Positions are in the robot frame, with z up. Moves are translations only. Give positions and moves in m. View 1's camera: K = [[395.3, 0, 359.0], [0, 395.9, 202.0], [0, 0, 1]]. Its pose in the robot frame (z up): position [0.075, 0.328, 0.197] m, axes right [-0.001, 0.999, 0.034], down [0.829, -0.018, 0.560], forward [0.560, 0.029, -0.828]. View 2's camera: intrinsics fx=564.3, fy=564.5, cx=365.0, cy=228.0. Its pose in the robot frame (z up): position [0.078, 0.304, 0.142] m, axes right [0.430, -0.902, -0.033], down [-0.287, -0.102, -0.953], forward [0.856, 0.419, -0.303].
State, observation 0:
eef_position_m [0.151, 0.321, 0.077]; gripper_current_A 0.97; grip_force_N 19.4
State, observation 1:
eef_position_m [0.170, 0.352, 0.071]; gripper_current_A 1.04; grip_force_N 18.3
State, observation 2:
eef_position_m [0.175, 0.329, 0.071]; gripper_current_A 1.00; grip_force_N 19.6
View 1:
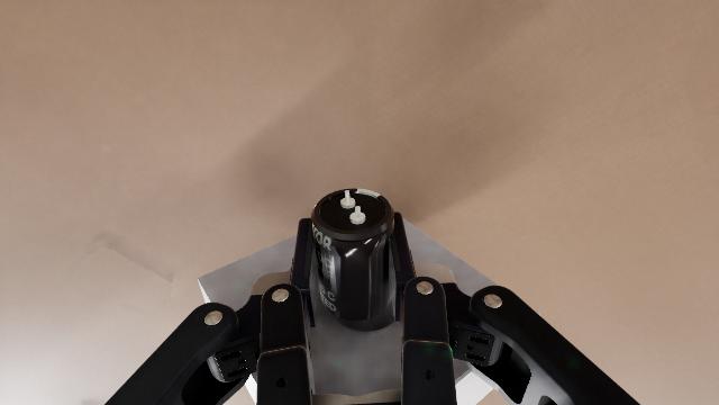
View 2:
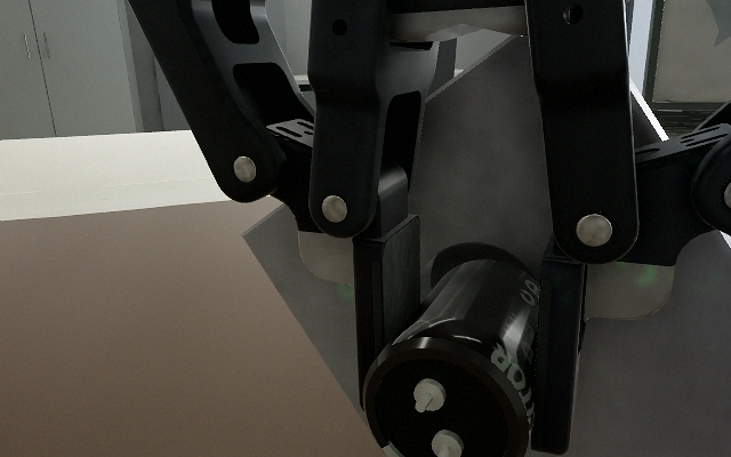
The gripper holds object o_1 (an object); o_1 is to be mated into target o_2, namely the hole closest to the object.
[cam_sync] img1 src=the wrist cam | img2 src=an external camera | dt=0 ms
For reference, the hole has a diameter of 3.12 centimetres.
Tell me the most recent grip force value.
19.6 N
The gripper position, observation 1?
[0.170, 0.352, 0.071]
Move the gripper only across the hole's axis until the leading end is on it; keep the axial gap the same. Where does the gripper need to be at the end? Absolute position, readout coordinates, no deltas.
[0.175, 0.333, 0.073]
